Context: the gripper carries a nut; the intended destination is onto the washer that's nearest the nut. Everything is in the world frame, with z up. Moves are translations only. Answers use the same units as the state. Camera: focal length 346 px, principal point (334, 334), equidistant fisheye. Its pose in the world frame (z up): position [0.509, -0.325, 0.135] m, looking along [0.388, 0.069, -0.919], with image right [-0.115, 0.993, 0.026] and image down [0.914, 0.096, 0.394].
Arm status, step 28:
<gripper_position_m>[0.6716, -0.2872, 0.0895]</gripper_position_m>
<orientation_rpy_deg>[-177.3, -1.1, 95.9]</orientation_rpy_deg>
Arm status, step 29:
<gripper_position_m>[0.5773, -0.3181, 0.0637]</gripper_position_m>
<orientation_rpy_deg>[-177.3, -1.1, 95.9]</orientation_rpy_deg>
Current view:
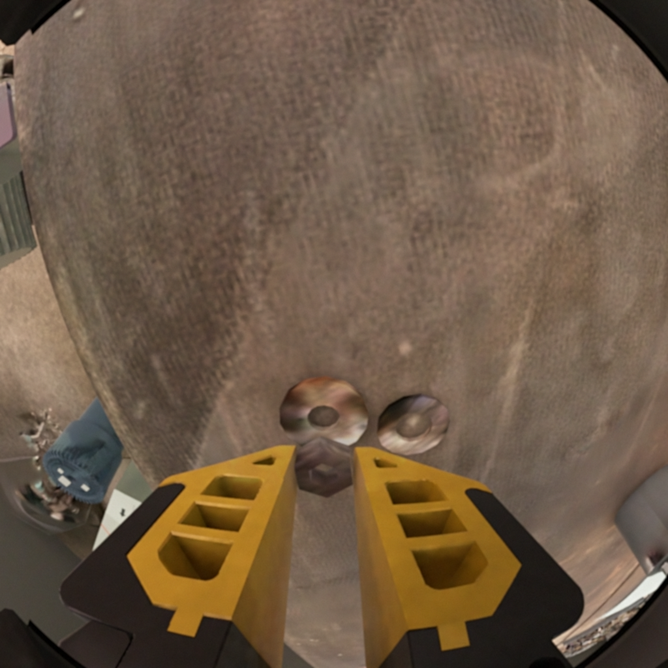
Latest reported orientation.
[-177.3, -1.1, 95.9]
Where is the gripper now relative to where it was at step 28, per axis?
[-0.0943, -0.0309, -0.0258]
